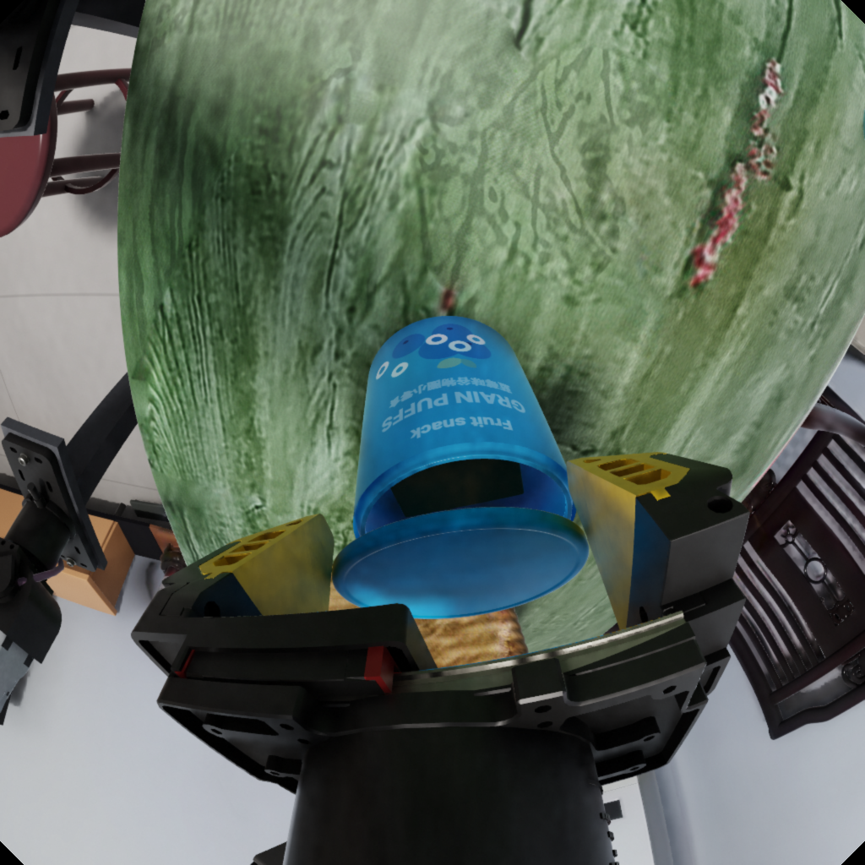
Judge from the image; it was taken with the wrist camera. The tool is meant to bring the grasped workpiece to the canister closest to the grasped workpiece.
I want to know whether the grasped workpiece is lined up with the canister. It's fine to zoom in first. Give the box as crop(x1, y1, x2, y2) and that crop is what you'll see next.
crop(240, 420, 600, 780)
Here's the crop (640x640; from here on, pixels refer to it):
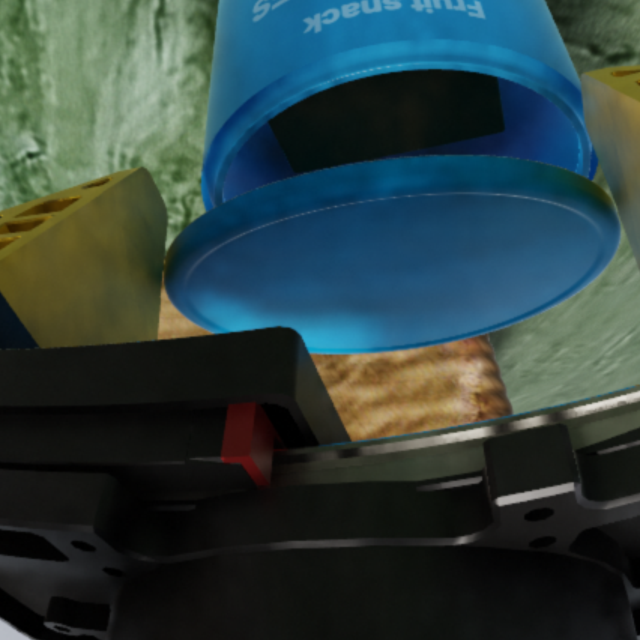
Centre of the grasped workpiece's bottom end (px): [394, 270]
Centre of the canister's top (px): [406, 203]
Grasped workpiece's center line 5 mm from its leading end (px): [396, 291]
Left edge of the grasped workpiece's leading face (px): [176, 291]
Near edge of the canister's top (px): [389, 64]
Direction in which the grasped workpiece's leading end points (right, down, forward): [-0.07, -0.75, 0.66]
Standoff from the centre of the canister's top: 16.8 mm
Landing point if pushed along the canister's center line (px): [386, 210]

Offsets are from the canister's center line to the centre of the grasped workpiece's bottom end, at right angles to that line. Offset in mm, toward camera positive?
-1.7 mm

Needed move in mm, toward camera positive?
1.7 mm

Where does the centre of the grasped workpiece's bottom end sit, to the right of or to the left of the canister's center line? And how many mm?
Left, 5.0 mm

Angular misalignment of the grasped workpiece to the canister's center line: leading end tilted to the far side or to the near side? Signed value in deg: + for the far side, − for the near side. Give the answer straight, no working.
-9

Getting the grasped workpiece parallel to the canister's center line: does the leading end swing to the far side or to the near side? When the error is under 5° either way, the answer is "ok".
Far side
